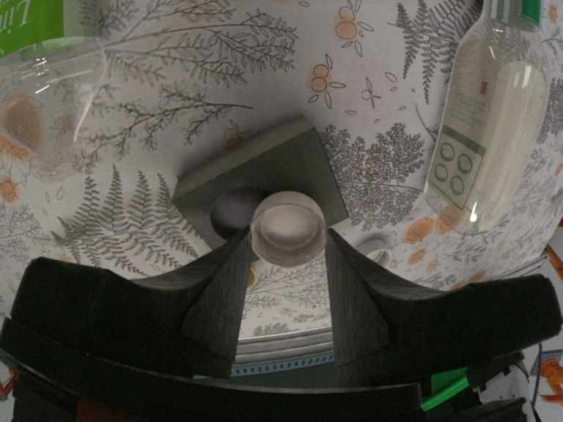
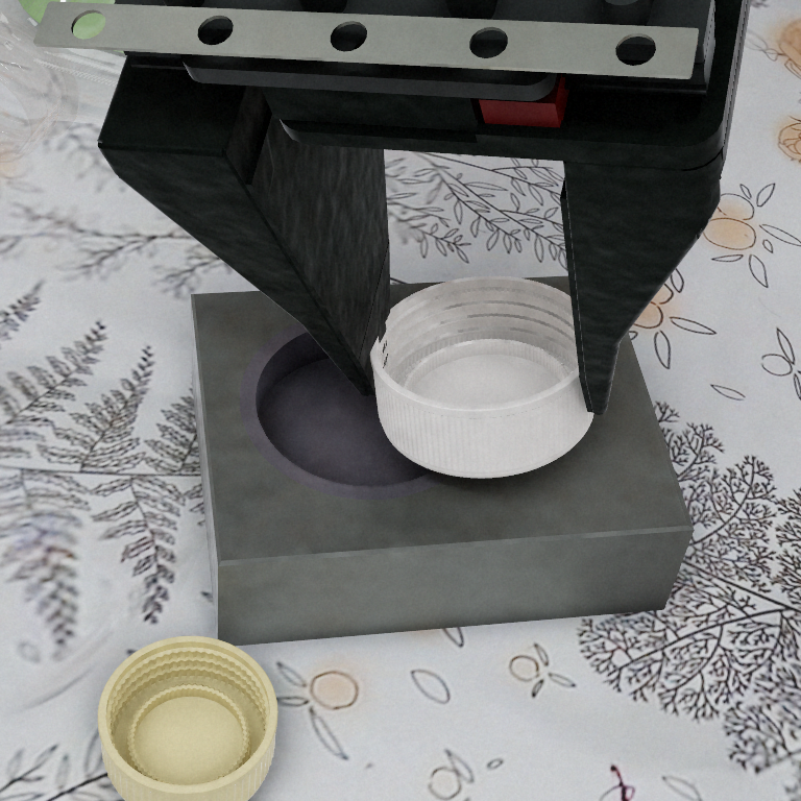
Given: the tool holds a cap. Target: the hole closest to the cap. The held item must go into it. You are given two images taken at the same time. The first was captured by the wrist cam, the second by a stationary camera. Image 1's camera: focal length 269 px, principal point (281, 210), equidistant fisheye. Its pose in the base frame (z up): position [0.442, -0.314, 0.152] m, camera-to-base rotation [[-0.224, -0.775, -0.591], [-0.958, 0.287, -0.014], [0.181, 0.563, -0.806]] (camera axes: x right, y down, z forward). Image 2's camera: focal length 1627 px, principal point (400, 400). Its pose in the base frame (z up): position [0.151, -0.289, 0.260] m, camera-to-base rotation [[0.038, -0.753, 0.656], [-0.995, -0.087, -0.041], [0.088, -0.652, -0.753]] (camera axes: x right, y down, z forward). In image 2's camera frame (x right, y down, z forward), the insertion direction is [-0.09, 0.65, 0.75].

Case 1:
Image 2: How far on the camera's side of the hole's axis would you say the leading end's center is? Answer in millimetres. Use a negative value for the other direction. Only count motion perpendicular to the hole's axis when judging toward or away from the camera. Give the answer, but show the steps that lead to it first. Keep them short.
Image 2: leading end at (487, 411), hole at (364, 400)
Image 1: leading end at (288, 222), hole at (245, 217)
Let g be the gap along the axis, d the offset away from image 2's camera, and s the offset to the right in image 2
s ≈ 23.1 mm
In image 2 it looks 0.6 mm out along the axis: 0.66 g + 0.75 d - 0.04 s = 0.6
In image 1 it looks 5.7 mm out along the axis: 0.59 g - 0.8 d - 0.1 s = 5.7
Solving: g = 7.4 mm, d = -4.5 mm
Final answer: 4.5

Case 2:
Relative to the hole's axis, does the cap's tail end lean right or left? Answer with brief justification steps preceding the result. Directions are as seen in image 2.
Leading end at (487, 411)
10 mm back along its center line: (484, 368)
If it were straight, that would be at (494, 375)
The difference has a component of 10.9 px left
At about 5.56 px/mm, that's 10.9 / 5.56 = 2.0 mm
Its tail end leans asin(2.0 / 10) = 12° that way, so its leading end points right
Final answer: left

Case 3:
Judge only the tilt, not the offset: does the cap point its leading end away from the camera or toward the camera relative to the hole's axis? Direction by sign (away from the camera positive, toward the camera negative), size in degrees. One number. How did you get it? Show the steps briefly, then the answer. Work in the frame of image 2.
Leading end at (487, 411)
10 mm back along its center line: (484, 368)
If it were straight, that would be at (494, 375)
The difference has a component of 6.9 px away from the camera
At about 4.1 px/mm, that's 6.9 / 4.1 = 1.7 mm
Its tail end leans asin(1.7 / 10) = 10° that way, so its leading end points toward the camera
Final answer: -10

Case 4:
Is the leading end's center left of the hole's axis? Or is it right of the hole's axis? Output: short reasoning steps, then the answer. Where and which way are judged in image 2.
Leading end at (487, 411), hole at (364, 400)
Gap along the axis ≈ 7.4 mm
Pushed straight in, it lands at (482, 437)
Its miss has a component of 122.5 px right
Scale that way ≈ 5.3 px/mm
Offset = 122.5 / 5.3 = 23.1 mm
Final answer: right
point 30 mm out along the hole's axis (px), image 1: (250, 253)
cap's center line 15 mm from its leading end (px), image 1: (288, 236)
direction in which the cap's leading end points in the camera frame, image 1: [0.04, -0.45, 0.89]
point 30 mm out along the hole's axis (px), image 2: (376, 289)
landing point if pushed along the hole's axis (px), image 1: (286, 214)
